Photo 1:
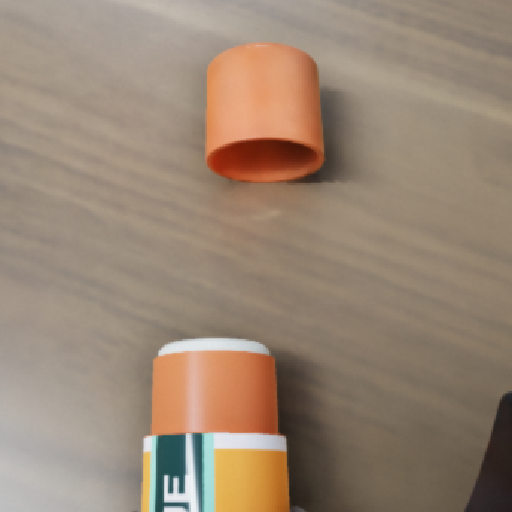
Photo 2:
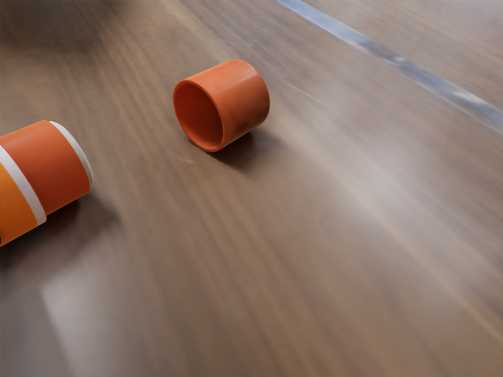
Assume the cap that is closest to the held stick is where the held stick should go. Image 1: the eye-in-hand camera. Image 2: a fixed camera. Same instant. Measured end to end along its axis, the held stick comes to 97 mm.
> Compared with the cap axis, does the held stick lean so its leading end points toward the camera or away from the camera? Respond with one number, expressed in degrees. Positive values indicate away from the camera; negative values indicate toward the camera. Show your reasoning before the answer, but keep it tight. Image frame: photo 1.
If it were straight, the held stick would be seen about 81° from end-on
It's seen about 80° from end-on
Its back end leans 81 - 80 = 1° toward the camera, so its leading end points away from the camera
=> 1
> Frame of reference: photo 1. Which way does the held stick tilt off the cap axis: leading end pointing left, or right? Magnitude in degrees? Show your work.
Leading end at (214, 347)
20 mm back along its center line: (215, 456)
If it were straight, that would be at (213, 456)
The difference has a component of 1.2 px right
At about 5.2 px/mm, that's 1.2 / 5.2 = 0.2 mm
Its back end leans asin(0.2 / 20) = 1° that way, so its leading end points left
=> Left, 1°
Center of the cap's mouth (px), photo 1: (265, 162)
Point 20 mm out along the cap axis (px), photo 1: (268, 247)
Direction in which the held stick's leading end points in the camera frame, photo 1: [0.00, -0.87, 0.49]
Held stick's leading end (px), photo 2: (72, 154)
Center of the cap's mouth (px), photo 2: (197, 117)
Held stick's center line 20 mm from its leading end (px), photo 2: (5, 186)
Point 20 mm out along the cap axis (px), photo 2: (152, 141)
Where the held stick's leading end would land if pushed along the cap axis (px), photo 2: (176, 105)
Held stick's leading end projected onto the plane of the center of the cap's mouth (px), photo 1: (214, 162)
